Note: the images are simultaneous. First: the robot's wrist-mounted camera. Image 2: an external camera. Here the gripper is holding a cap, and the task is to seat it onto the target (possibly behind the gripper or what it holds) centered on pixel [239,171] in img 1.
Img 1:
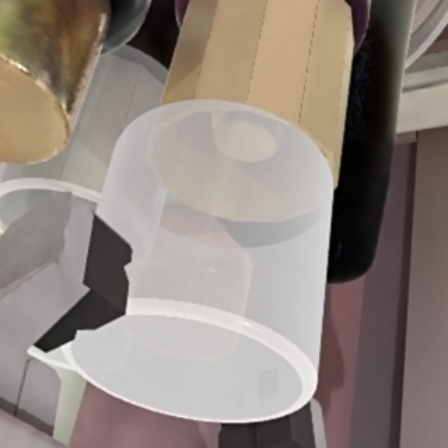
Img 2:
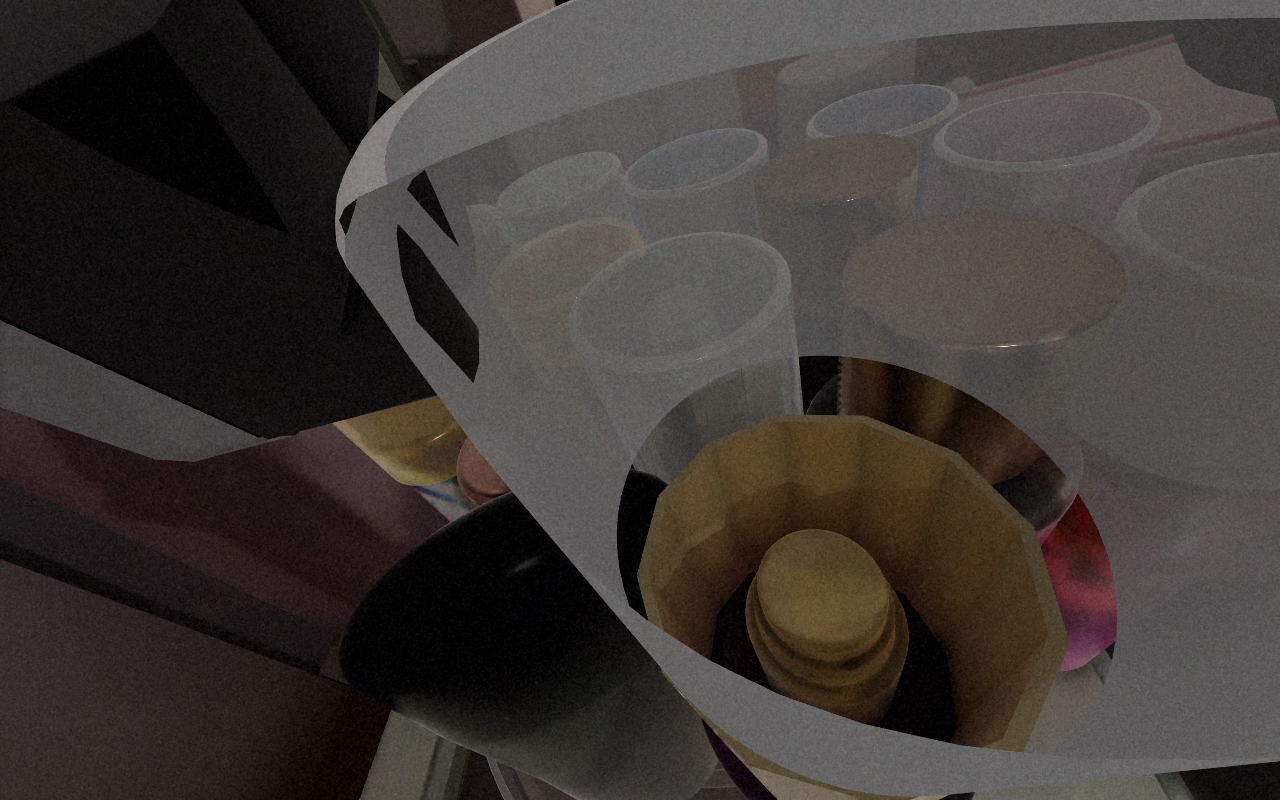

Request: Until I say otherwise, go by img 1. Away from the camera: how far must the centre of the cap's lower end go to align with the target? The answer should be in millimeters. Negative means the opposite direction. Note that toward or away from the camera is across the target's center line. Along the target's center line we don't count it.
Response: -0.3
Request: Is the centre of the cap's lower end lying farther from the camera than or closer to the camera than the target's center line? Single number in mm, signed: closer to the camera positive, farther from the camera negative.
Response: -0.3
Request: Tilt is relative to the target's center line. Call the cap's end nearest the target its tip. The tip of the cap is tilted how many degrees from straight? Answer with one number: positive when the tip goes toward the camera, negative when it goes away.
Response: -5°
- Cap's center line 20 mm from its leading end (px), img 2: x=849, y=394
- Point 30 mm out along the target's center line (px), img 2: x=815, y=360
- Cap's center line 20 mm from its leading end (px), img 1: x=205, y=256
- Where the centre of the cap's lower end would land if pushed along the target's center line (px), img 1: x=223, y=168
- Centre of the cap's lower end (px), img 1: x=220, y=182
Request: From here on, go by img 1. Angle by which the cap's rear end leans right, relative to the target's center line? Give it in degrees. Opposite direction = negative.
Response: 1
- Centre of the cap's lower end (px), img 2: x=828, y=510
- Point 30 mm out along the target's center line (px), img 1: x=215, y=290
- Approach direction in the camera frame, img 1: [0.20, -0.86, 0.46]
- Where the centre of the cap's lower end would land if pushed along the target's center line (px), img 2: x=828, y=527
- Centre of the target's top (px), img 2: x=819, y=554
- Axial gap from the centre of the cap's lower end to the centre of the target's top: 3.8 mm
